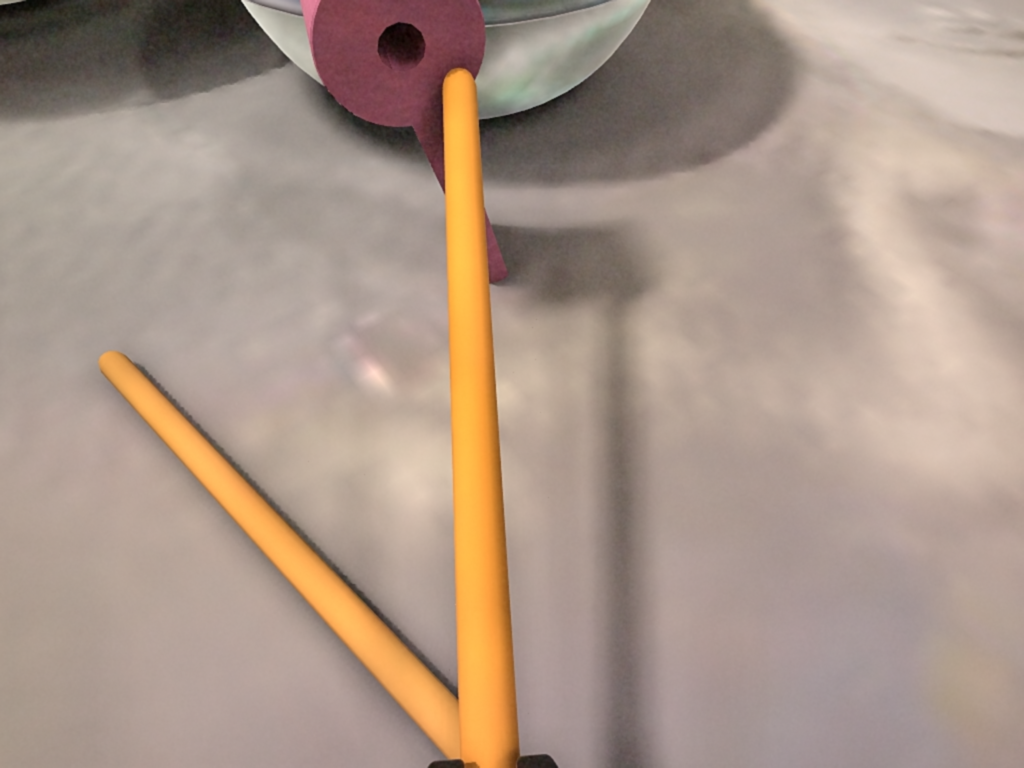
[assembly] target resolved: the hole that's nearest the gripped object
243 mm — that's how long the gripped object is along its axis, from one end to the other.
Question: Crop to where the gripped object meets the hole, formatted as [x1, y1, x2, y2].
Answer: [330, 0, 610, 280]
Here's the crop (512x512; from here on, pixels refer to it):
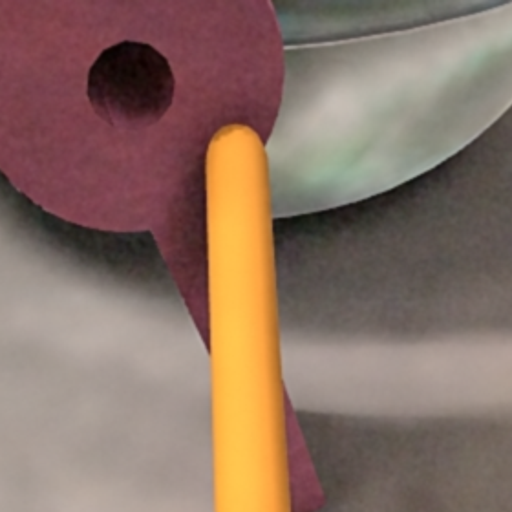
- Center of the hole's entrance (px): (131, 87)
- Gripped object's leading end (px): (236, 144)
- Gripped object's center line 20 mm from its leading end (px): (242, 290)
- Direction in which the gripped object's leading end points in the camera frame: [-0.07, -0.92, 0.40]
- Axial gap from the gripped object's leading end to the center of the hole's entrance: 2 mm
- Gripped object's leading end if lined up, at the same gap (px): (134, 95)
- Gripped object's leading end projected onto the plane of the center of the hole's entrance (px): (232, 136)
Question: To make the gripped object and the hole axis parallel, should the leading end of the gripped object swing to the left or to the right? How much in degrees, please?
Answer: 15° left
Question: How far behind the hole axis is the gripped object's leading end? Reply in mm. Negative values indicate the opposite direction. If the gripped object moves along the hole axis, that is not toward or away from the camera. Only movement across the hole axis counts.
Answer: +9
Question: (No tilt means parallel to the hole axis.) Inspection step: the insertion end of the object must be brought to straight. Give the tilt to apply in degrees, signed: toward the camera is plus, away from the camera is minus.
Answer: -9°
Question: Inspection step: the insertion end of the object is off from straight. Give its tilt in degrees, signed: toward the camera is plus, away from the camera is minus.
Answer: 9°
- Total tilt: 18°
